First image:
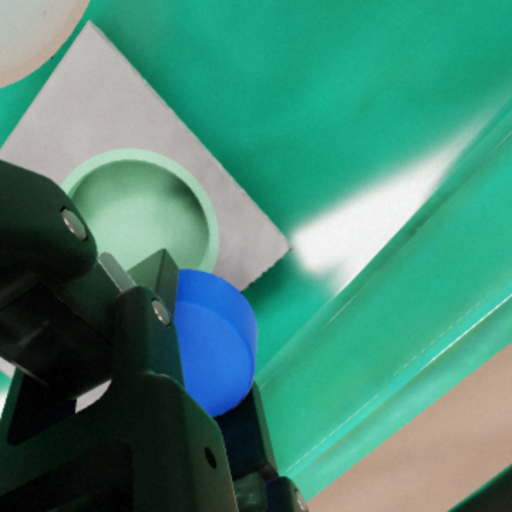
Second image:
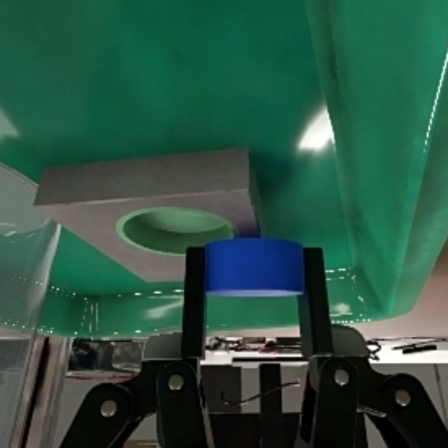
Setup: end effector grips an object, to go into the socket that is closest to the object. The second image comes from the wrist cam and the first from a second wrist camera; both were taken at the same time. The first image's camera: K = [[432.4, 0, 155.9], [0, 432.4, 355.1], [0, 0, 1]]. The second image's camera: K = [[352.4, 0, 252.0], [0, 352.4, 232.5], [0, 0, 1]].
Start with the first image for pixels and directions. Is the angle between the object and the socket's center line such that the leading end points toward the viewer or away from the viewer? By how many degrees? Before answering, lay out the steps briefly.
If it were straight, the object would be seen about 26° from end-on
It's seen about 33° from end-on
Its rear end leans 33 - 26 = 7° away from the viewer, so its leading end points toward the viewer
Final answer: Toward, 7°
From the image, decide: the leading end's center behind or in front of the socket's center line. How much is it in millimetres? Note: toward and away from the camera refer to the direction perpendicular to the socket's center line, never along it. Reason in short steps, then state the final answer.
The first image: leading end at (188,332), socket at (132,243)
The second image: leading end at (253,248), socket at (179,235)
Let g be the gap along the axis, d the offset away from the first image's camera, and s the offset to the right in the first image
s ≈ 19.7 mm
In the first image it looks 14.6 mm out along the axis: 0.28 g + 0.92 d - 0.28 s = 14.6
In the second image it looks 3.0 mm out along the axis: 0.92 g + 0.23 d - 0.32 s = 3.0
Solving: g = 5.0 mm, d = 20.3 mm
Final answer: Behind, 20.3 mm
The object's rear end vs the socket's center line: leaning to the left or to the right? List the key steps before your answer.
Leading end at (188,332)
10 mm back along its center line: (182,351)
If it were straight, that would be at (188,348)
The difference has a component of 4.8 px to the left
At about 3.8 px/mm, that's 4.8 / 3.8 = 1.3 mm
Its rear end leans asin(1.3 / 10) = 7° that way, so its leading end points to the right
Final answer: Left
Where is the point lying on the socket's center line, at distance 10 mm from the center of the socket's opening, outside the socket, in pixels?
(127,254)
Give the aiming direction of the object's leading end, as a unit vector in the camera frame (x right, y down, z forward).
[0.22, -0.56, 0.80]
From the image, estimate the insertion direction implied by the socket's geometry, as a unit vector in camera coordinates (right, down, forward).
[0.08, -0.49, 0.87]
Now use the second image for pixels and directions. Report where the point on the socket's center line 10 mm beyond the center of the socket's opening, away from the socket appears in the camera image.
(177,260)
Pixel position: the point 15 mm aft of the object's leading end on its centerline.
(253,288)
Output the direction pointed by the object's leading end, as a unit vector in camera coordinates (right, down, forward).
[0.00, -0.97, 0.23]
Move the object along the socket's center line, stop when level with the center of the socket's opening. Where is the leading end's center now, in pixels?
(253,236)
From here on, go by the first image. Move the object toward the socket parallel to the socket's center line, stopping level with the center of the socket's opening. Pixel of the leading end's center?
(188,324)
